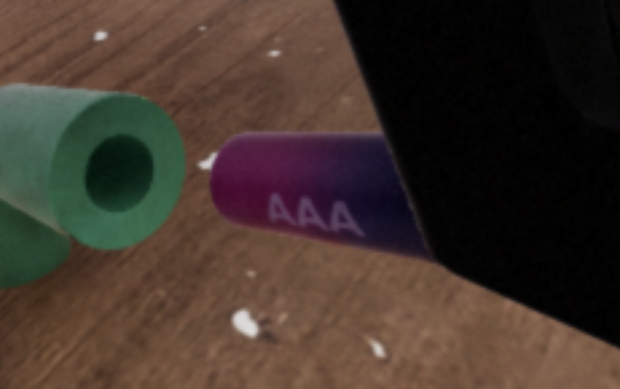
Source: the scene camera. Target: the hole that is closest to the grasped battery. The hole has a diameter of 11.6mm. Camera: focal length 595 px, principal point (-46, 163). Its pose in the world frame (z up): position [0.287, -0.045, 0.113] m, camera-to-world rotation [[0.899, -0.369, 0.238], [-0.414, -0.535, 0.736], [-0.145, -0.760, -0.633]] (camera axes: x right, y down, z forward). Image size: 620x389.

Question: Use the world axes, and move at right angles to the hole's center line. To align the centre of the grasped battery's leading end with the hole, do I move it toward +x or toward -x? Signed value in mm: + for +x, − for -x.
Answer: -1.1

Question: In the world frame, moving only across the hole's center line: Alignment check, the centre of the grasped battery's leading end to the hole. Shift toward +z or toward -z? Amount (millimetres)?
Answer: -z, 3.0 mm

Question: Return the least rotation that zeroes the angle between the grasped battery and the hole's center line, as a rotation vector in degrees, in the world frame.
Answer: [5, -2, -4]

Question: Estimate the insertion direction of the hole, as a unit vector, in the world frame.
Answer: [0.00, 0.91, -0.42]

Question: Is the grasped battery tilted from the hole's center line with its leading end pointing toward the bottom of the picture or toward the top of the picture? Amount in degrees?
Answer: down, 7°

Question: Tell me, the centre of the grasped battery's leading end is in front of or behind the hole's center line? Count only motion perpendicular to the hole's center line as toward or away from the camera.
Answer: in front

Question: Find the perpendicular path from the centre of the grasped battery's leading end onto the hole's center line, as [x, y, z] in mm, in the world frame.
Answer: [-1.1, -1.4, -3.0]

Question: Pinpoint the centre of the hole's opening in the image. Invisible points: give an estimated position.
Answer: (119, 174)

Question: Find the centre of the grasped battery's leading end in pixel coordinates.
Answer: (241, 179)

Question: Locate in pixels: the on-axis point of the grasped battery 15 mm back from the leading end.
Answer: (383, 192)

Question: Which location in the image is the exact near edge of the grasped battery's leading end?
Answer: (205, 169)

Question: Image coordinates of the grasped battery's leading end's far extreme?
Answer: (275, 189)

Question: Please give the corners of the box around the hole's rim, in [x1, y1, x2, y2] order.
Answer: [84, 134, 153, 212]

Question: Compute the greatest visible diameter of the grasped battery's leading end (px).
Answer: 94 px

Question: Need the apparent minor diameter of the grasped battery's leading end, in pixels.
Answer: 72 px

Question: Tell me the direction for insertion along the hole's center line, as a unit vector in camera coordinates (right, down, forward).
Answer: [-0.31, -0.16, 0.94]

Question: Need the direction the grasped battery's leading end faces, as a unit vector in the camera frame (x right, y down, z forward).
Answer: [-0.35, -0.05, 0.94]

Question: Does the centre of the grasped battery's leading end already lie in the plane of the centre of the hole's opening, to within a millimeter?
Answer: no

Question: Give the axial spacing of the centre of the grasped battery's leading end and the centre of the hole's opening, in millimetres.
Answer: 22.8 mm

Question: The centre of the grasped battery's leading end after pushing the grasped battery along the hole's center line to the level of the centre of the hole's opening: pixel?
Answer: (120, 150)
